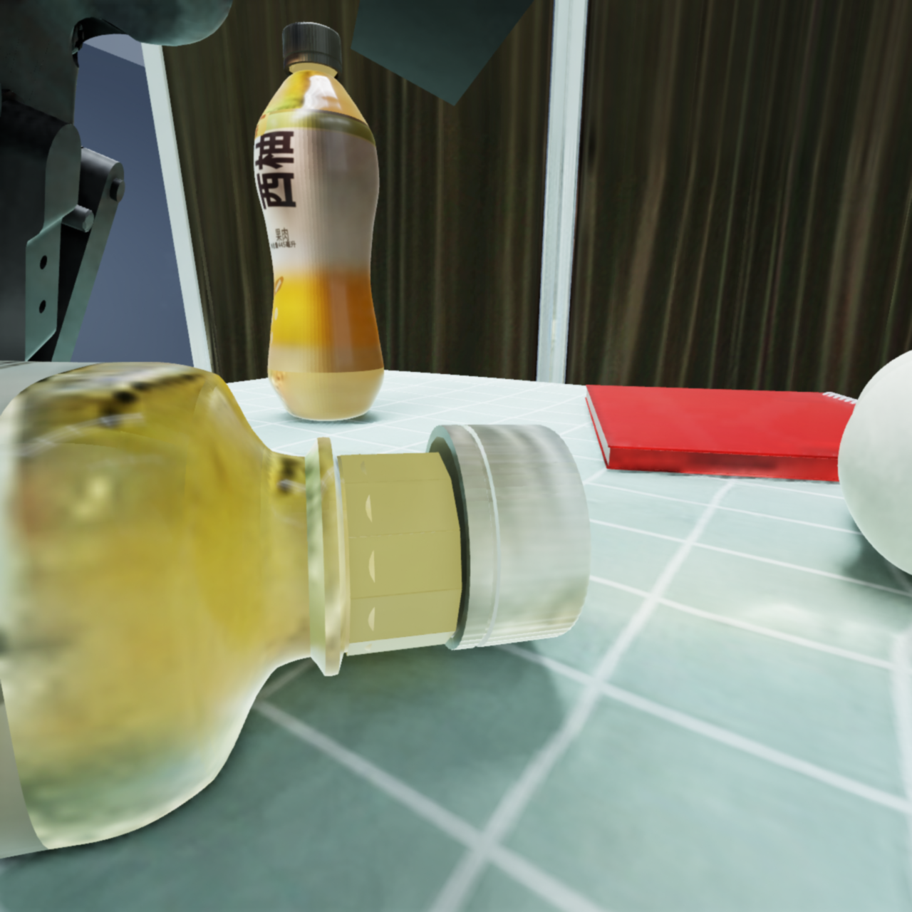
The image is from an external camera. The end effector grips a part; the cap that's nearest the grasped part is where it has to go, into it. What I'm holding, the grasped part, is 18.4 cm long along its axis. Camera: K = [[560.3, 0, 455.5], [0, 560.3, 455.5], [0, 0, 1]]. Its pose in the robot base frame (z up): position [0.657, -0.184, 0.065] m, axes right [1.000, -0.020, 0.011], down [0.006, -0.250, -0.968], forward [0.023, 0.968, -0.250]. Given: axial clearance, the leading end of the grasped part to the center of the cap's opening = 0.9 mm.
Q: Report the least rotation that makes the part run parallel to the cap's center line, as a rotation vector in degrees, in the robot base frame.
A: [0, 0, -1]
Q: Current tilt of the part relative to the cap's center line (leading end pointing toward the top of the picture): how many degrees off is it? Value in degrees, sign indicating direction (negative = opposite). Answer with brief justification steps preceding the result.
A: Leading end at (436, 544)
50 mm back along its center line: (141, 565)
If it were straight, that would be at (143, 564)
The difference has a component of 0.7 px toward the bottom of the picture
At about 6.1 px/mm, that's 0.7 / 6.1 = 0.1 mm
Its rear end leans asin(0.1 / 50) = 0° that way
Answer: 0
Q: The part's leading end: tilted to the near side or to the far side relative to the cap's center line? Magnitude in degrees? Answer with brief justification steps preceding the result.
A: If it were straight, the part would be seen about 79° from end-on
It's seen about 77° from end-on
Its rear end leans 79 - 77 = 2° to the near side, so its leading end points to the far side
Answer: 2 deg to the far side
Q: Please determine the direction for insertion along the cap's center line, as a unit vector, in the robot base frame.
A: [0.98, 0.22, -0.02]
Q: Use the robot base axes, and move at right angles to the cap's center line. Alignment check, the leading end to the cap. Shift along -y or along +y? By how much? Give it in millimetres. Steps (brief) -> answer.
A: Move toward the bottom of the picture ≈ -1.8 mm, along [0.07, -0.39, -0.92]
Move to the far side ≈ -0.8 mm, along [-0.21, 0.89, -0.39]
y: -1.8 × -0.39 + -0.8 × 0.89 = 0.0 mm
Answer: 0.0 mm
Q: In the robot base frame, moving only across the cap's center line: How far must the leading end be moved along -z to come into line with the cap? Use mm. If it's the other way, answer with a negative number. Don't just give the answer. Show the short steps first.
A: Move toward the bottom of the picture ≈ -1.8 mm, along [0.07, -0.39, -0.92]
Move to the far side ≈ -0.8 mm, along [-0.21, 0.89, -0.39]
z: -1.8 × -0.92 + -0.8 × -0.39 = 2.0 mm
Answer: -2.0
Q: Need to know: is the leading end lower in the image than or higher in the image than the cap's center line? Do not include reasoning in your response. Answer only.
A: Lower
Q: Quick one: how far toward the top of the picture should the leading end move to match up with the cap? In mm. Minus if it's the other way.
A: 1.8
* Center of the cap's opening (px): (441, 534)
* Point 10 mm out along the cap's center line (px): (388, 538)
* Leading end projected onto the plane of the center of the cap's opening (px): (440, 544)
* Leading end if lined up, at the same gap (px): (436, 535)
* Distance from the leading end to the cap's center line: 1.9 mm
